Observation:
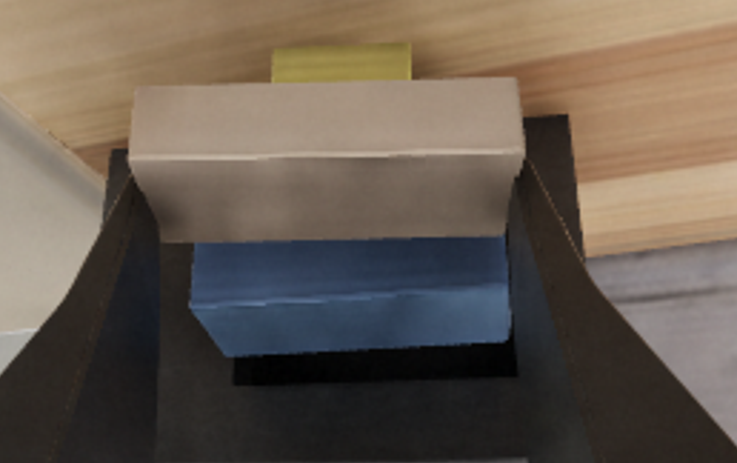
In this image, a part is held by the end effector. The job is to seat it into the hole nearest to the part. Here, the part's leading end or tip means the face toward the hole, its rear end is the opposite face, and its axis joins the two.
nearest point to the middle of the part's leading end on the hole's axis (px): (346, 266)
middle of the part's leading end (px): (330, 206)
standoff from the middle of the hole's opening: 41.5 mm
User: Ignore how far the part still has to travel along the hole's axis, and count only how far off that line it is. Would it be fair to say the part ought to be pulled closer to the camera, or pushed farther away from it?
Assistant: pulled
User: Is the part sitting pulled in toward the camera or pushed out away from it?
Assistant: Pushed out away from the camera, 12.0 mm.
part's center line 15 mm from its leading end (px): (327, 162)
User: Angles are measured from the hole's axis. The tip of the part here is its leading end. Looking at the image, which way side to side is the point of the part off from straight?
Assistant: Left
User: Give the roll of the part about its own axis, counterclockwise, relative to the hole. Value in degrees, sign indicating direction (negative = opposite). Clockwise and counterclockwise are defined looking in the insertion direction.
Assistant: 1
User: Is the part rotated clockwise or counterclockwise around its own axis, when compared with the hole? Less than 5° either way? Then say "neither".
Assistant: neither
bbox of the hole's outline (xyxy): [231, 304, 531, 386]
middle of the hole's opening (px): (377, 345)
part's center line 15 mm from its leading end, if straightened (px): (315, 165)
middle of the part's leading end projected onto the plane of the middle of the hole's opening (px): (362, 293)
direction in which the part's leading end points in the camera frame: [0.07, 0.49, 0.87]
